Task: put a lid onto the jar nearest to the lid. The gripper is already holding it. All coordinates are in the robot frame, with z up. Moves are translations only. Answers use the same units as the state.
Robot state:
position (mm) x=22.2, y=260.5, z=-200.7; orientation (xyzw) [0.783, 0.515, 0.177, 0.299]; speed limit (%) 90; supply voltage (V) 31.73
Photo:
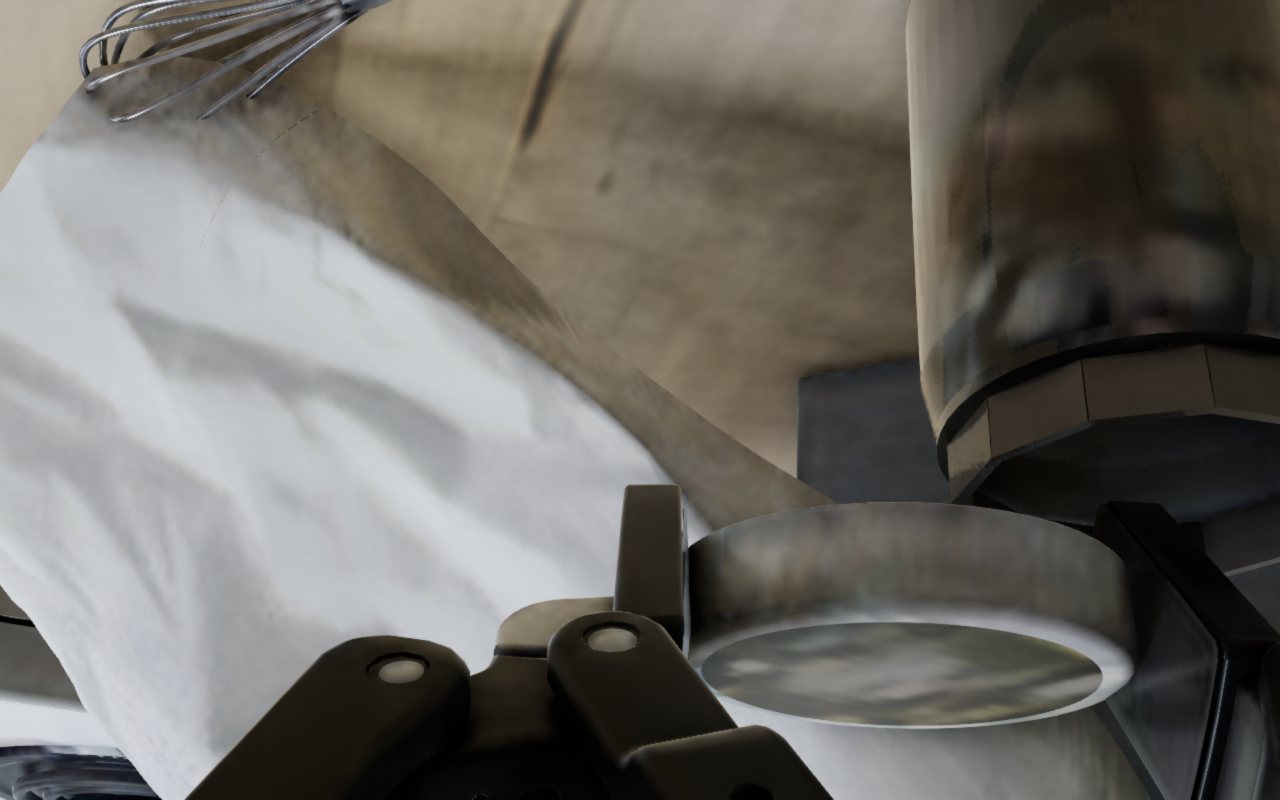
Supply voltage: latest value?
31.73 V
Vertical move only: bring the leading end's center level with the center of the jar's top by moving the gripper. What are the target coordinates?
x=22.2, y=260.5, z=-210.0
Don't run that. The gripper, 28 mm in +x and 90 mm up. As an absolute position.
x=50.2, y=260.5, z=-110.7
